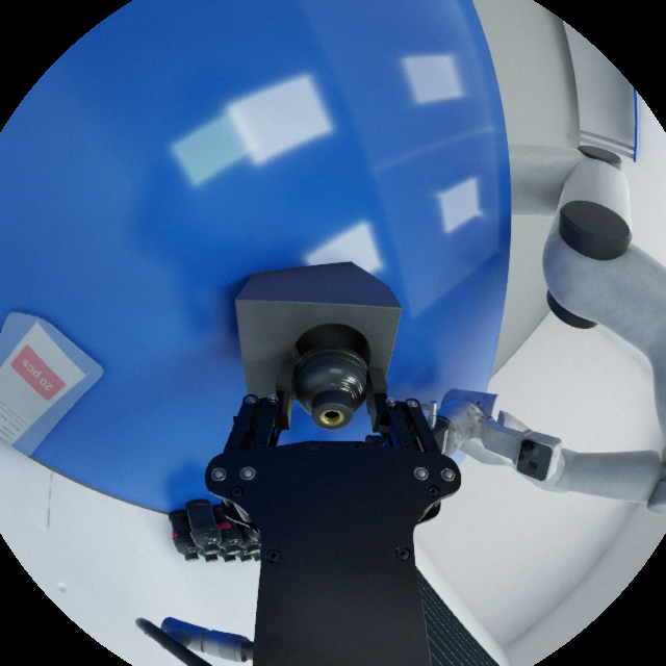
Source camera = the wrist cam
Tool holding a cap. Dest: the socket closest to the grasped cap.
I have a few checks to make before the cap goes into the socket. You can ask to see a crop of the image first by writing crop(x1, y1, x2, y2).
crop(250, 310, 390, 450)
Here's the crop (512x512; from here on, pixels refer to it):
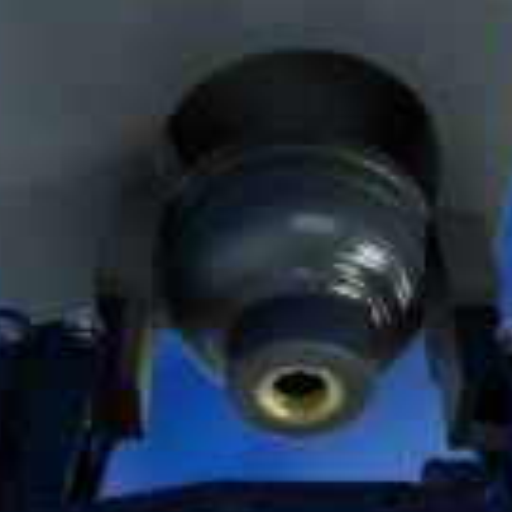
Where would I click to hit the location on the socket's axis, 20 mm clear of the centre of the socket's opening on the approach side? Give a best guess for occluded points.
(303, 260)
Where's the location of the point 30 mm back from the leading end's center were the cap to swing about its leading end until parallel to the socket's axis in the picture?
(301, 388)
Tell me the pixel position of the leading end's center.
(295, 240)
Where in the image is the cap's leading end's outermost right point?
(430, 234)
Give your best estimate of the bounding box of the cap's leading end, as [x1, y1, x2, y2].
[160, 127, 429, 336]
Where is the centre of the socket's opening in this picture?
(299, 175)
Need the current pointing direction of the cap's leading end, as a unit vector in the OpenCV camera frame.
[-0.02, -0.51, 0.86]
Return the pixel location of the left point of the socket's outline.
(156, 180)
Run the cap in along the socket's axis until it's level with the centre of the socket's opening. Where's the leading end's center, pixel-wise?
(294, 211)
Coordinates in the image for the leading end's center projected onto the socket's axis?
(301, 204)
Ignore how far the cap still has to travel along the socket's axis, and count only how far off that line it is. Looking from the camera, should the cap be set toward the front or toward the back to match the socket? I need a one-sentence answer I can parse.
It should be set toward the front.
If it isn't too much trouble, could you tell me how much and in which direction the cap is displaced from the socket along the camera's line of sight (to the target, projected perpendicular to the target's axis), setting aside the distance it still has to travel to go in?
7 mm away from the camera
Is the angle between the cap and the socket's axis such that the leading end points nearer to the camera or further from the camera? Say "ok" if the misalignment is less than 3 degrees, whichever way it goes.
ok
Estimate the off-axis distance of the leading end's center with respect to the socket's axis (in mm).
7 mm
